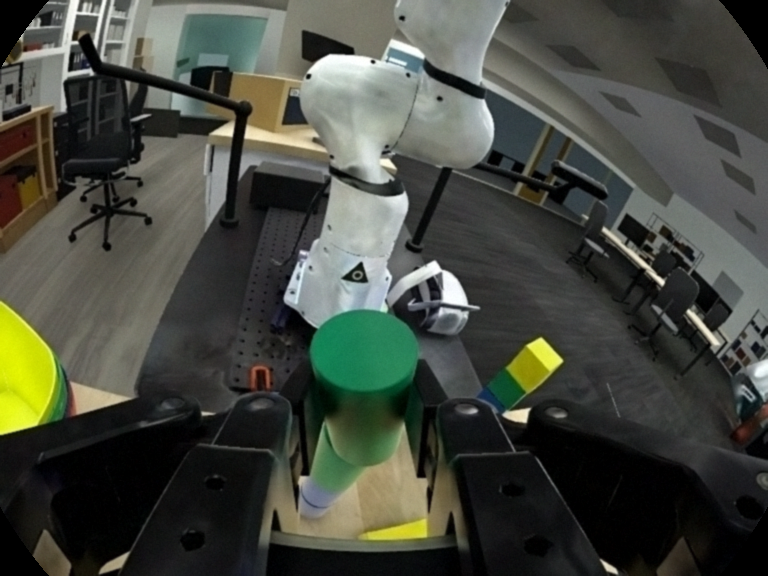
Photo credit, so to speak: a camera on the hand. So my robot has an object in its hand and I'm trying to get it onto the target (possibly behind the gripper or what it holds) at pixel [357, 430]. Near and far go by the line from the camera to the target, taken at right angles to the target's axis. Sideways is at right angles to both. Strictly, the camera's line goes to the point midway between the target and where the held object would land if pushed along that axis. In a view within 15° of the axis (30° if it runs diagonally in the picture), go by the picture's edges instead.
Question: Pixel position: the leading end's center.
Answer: (365, 434)
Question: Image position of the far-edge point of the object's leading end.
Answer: (380, 408)
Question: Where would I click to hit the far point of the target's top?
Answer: (371, 408)
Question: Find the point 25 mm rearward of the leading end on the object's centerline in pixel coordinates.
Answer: (364, 407)
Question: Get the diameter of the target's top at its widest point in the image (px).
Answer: 66
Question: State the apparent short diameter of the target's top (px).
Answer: 56
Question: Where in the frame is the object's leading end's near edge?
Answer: (348, 463)
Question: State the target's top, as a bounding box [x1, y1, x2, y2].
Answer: [324, 403, 388, 461]
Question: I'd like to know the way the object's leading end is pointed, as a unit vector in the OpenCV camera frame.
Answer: [-0.04, 0.78, 0.62]
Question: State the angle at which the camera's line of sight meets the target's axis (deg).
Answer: 29.0
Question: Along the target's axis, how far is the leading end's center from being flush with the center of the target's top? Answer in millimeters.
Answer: 6.4 mm
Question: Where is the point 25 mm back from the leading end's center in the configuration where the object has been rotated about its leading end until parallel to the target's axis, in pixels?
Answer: (383, 407)
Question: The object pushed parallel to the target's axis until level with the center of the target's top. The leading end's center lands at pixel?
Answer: (361, 440)
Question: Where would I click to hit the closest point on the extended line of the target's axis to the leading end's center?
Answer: (360, 424)
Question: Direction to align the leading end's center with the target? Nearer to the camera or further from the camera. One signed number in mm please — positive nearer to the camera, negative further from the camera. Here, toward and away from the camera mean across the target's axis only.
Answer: -3.2
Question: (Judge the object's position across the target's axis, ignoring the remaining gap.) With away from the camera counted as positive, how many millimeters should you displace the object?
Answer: 3.2 mm
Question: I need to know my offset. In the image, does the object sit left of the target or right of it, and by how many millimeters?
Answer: Right of it, 4.0 mm
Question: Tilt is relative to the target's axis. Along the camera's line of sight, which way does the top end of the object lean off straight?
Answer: Toward the camera
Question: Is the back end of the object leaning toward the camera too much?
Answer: Yes
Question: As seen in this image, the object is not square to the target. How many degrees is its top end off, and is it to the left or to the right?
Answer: 13.1 degrees, to the left
